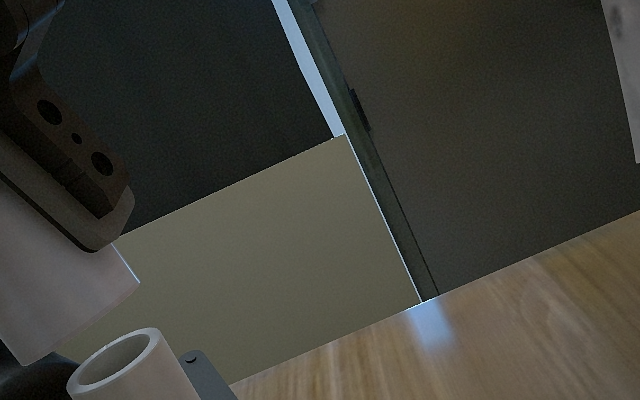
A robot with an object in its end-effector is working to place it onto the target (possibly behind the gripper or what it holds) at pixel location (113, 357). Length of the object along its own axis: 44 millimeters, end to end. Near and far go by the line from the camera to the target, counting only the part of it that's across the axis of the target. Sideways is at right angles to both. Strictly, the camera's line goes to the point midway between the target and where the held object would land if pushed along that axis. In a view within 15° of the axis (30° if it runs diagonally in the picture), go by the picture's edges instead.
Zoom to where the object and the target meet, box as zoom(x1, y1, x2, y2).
zoom(0, 140, 260, 400)
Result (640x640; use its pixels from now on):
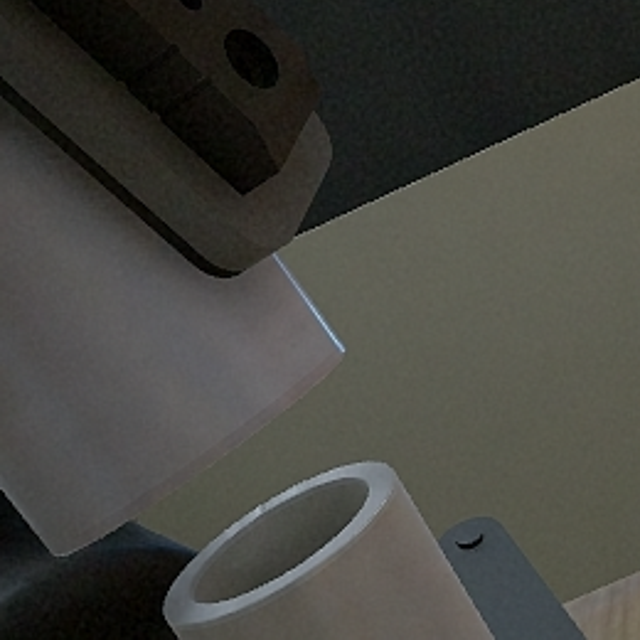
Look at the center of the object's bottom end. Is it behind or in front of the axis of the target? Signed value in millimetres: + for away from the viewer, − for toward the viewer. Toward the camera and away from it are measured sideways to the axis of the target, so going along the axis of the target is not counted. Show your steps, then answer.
Bottom at (207, 449), target at (280, 536)
Gap along the axis ≈ 12.9 mm
Pushed straight on, it lands at (270, 551)
Its miss has a component of 7.4 px toward the viewer
Scale that way ≈ 3.01 px/mm
Offset = 7.4 / 3.01 = 2.5 mm
=> -2.5
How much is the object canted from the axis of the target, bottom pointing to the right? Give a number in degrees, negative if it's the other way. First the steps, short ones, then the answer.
Bottom at (207, 449)
30 mm back along its center line: (28, 210)
If it were straight, that would be at (50, 197)
The difference has a component of 26.1 px to the left
At about 11.02 px/mm, that's 26.1 / 11.02 = 2.4 mm
Its rear end leans asin(2.4 / 30) = 5° that way, so its bottom points to the right
=> 5
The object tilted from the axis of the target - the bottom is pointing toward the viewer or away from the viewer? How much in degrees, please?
10° toward
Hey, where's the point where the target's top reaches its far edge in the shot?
(260, 504)
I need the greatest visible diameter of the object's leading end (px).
358
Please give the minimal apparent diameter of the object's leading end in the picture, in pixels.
28
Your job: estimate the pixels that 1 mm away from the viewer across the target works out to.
3.0
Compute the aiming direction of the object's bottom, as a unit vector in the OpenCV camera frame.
[0.55, 0.83, 0.14]
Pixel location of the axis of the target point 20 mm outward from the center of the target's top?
(183, 379)
